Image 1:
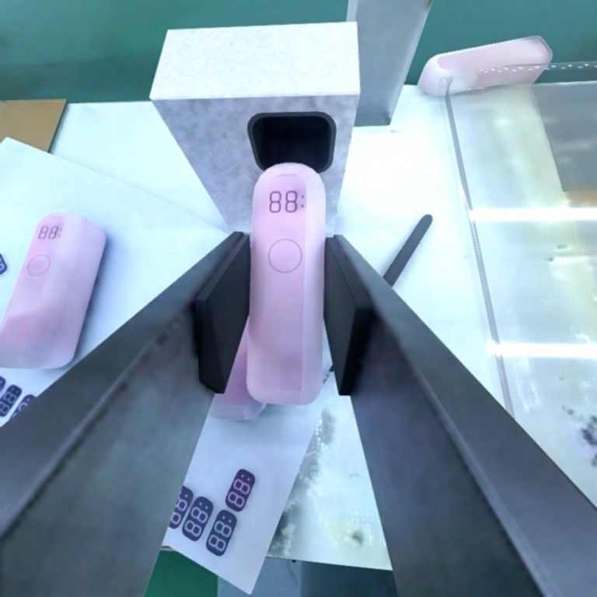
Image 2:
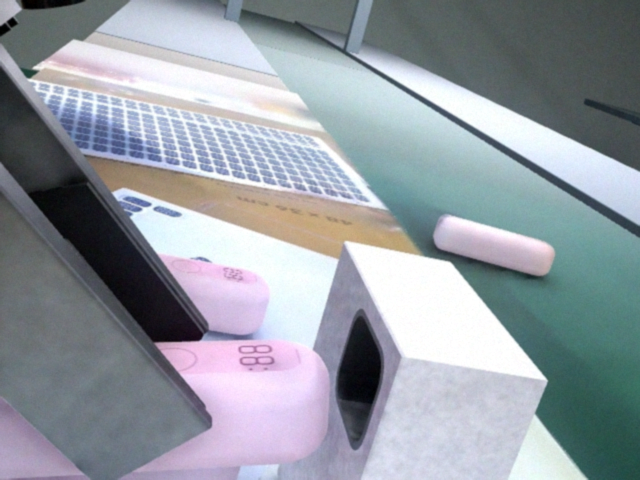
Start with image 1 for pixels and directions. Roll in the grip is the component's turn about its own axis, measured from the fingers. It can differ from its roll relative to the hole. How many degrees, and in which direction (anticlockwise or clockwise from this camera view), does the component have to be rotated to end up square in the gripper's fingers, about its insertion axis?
7°, clockwise

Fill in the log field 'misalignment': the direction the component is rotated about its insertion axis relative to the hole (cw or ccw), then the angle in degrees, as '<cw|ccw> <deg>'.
ccw 2

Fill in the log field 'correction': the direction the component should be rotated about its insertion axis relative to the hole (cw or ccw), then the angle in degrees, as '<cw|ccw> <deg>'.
cw 2

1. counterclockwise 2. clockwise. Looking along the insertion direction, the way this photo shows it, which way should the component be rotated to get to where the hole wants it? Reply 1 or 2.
2

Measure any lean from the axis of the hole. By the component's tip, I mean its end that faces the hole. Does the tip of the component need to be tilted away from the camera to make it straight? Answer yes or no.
yes

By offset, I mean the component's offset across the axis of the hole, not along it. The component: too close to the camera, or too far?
Too far

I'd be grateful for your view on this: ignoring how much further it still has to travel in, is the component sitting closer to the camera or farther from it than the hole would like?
farther
